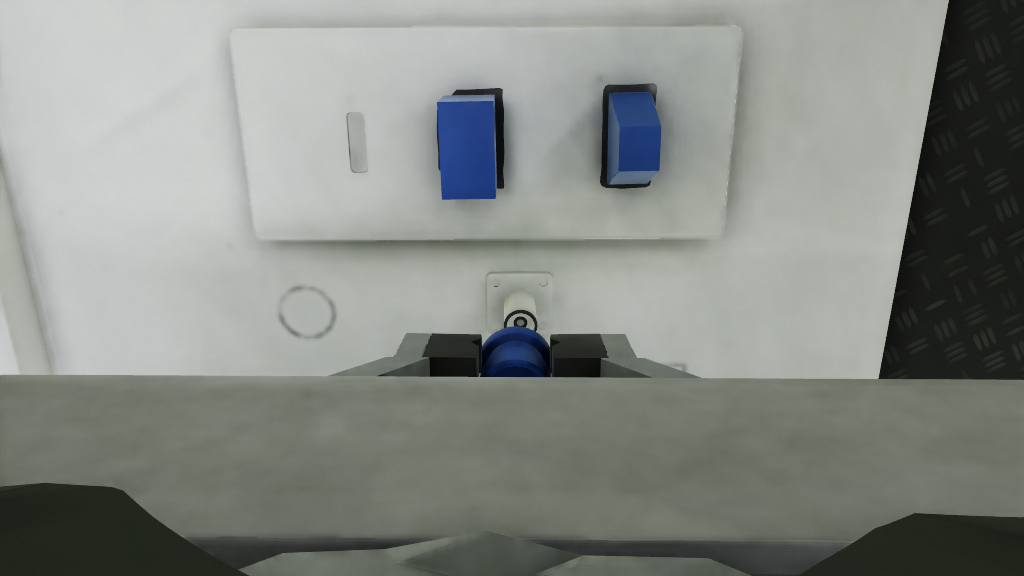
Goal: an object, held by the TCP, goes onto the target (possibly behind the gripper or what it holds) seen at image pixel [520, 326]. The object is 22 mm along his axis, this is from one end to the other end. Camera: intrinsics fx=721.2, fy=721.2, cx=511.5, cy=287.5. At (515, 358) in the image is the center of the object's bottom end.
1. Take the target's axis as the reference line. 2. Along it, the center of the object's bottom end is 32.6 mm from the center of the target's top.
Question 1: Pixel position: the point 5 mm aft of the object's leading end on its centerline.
(515, 369)
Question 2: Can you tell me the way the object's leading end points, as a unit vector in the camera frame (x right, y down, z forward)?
[0.01, -0.33, 0.94]
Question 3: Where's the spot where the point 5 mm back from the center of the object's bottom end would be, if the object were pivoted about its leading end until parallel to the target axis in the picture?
(516, 369)
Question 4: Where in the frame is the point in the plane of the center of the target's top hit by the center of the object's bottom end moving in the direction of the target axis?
(514, 301)
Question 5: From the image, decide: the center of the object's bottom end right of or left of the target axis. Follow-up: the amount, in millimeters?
left, 1.3 mm
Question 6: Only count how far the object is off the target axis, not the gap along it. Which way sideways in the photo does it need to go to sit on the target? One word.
right
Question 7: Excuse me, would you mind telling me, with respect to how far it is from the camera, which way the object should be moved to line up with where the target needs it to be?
Farther from the camera
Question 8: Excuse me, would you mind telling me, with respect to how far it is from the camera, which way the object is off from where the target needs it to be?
Too near the camera
